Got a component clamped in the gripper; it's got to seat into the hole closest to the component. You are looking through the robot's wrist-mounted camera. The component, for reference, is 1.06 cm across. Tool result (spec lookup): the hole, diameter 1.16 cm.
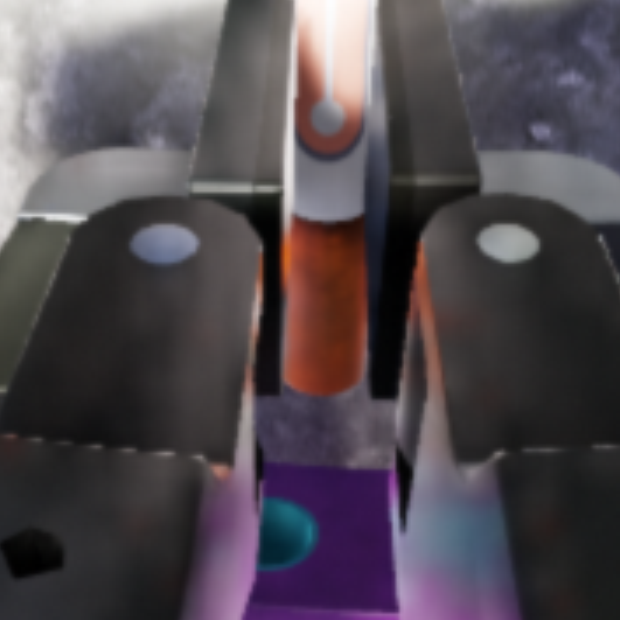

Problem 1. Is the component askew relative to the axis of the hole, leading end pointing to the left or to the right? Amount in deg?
1 deg left
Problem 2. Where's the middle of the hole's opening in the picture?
(266, 532)
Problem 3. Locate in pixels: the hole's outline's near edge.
(265, 565)
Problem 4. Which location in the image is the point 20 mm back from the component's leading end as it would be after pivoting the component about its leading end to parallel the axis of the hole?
(322, 224)
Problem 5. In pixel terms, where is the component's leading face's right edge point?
(365, 368)
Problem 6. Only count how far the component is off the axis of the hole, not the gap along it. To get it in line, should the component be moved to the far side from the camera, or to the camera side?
To the camera side, 3.7 mm.
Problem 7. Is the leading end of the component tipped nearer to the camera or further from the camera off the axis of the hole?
further
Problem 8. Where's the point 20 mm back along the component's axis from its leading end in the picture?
(326, 227)
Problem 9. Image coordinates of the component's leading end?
(321, 368)
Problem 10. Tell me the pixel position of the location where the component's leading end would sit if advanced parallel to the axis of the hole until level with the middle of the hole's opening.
(320, 512)
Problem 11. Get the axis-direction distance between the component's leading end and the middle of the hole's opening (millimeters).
24.8
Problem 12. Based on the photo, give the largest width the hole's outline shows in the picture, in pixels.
92
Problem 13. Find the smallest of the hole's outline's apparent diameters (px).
64
